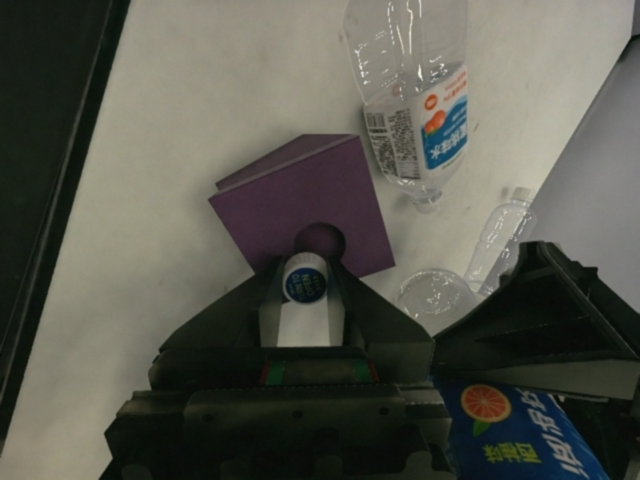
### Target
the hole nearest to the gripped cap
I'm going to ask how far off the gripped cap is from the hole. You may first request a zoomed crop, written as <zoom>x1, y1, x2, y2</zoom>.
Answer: <zoom>210, 180, 360, 330</zoom>
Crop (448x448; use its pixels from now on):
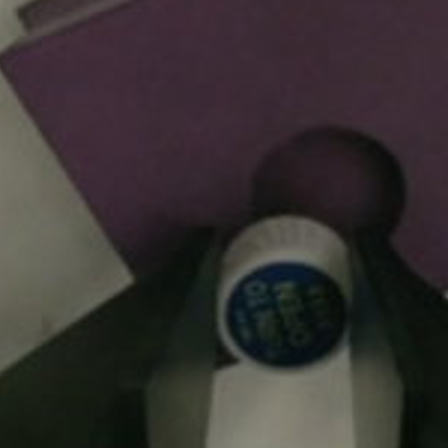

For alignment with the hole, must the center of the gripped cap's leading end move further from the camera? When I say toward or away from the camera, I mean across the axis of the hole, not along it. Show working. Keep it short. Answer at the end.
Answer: Leading end at (287, 277), hole at (327, 199)
Gap along the axis ≈ 4.1 mm
Pushed straight in, it lands at (288, 267)
Its miss has a component of 66.0 px further from the camera
Scale that way ≈ 3.84 px/mm
Offset = 66.0 / 3.84 = 17.2 mm
Final answer: no

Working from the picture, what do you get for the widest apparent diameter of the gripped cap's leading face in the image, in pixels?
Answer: 136 px

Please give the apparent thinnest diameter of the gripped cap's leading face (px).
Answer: 119 px

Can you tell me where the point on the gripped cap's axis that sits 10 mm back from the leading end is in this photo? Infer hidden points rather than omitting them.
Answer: (287, 301)

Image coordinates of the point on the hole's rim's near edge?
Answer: (326, 126)

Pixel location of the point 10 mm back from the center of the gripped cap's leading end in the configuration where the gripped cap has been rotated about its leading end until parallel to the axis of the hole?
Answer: (287, 305)
